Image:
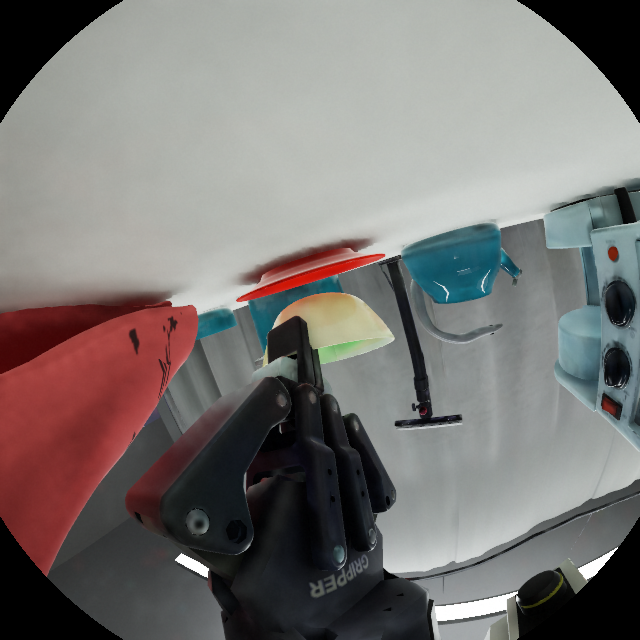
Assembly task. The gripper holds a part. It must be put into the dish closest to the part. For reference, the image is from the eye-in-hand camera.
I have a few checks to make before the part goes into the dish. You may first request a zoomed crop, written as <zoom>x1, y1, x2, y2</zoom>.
<zoom>150, 160, 400, 410</zoom>
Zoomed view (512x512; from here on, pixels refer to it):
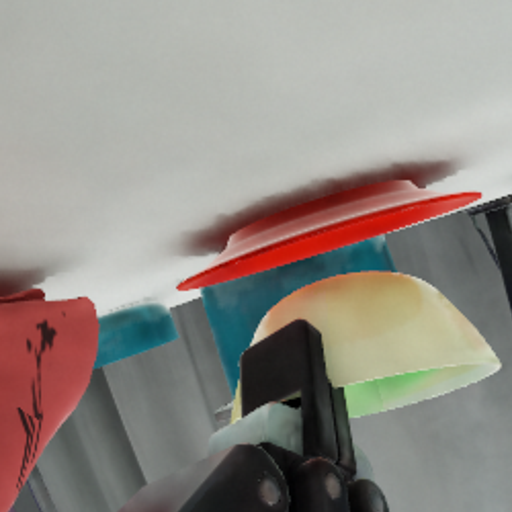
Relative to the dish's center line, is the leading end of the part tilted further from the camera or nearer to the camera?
further
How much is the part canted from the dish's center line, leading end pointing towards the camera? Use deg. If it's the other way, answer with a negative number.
-22
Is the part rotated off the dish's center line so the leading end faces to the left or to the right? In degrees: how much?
right, 5°
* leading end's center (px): (342, 290)
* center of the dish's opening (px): (326, 243)
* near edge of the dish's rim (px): (323, 234)
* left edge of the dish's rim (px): (198, 286)
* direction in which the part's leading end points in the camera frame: [-0.21, -0.94, 0.26]
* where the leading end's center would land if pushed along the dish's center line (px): (327, 243)
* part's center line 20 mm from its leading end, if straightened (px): (361, 350)
